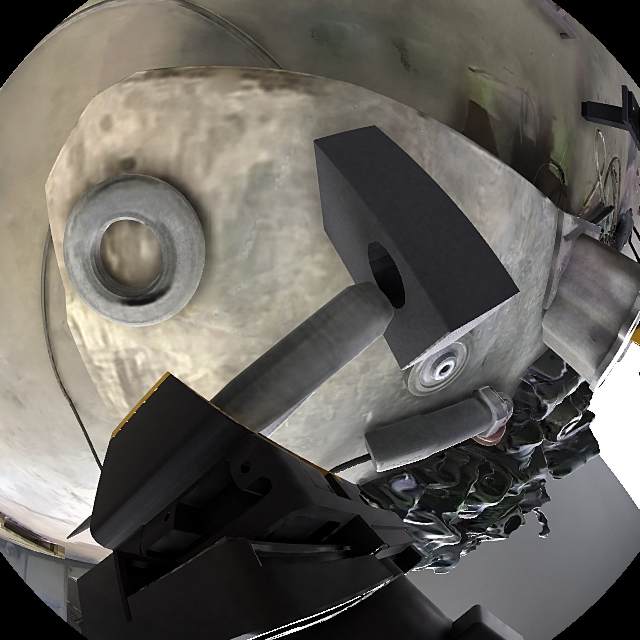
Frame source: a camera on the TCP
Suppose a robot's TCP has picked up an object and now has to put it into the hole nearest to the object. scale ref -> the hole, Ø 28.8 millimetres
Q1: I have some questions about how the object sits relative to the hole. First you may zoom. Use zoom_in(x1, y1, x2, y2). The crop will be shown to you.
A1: zoom_in(130, 140, 460, 470)
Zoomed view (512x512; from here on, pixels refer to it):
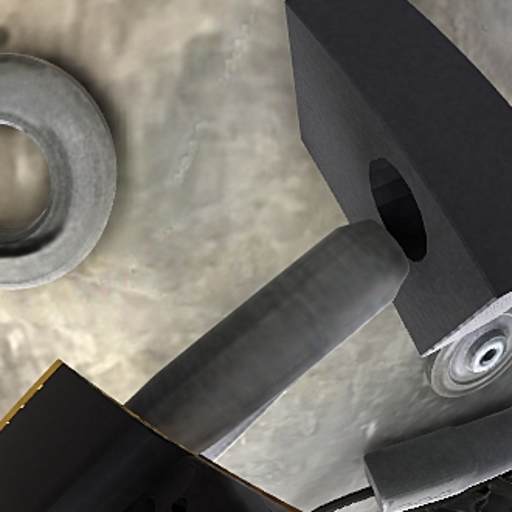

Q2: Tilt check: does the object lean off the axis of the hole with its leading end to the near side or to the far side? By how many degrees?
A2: far side, 1°

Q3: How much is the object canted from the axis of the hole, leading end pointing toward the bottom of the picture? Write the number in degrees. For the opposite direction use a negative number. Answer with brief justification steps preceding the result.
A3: Leading end at x=386, y=245
50 mm back along its center line: x=236, y=368
If it were straight, that would be at x=209, y=324
The difference has a component of 51.0 px toward the bottom of the picture
At about 3.92 px/mm, that's 51.0 / 3.92 = 13.0 mm
Its back end leans asin(13.0 / 50) = 15° that way, so its leading end points toward the top of the picture
Answer: -15

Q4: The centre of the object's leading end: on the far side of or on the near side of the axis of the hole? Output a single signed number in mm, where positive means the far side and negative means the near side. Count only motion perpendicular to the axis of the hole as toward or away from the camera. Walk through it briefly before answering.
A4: Leading end at x=386, y=245, hole at x=395, y=209
Gap along the axis ≈ 4.9 mm
Pushed straight in, it lands at x=402, y=238
Its miss has a component of 5.5 px to the far side
Scale that way ≈ 1.28 px/mm
Offset = 5.5 / 1.28 = 4.3 mm
Answer: 4.3

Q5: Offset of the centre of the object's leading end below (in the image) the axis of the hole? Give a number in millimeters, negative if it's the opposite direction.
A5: 7.4

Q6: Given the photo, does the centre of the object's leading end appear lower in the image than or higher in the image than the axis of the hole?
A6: lower

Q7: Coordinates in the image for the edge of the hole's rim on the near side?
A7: x=415, y=199

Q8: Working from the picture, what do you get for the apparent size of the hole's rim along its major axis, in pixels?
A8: 114 px

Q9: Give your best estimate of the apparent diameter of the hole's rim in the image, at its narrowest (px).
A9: 39 px

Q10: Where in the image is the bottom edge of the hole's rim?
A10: x=418, y=262

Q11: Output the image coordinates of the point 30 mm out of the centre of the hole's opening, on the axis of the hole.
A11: x=288, y=256

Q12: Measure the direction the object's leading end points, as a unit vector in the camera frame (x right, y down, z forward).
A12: [0.77, -0.63, 0.08]
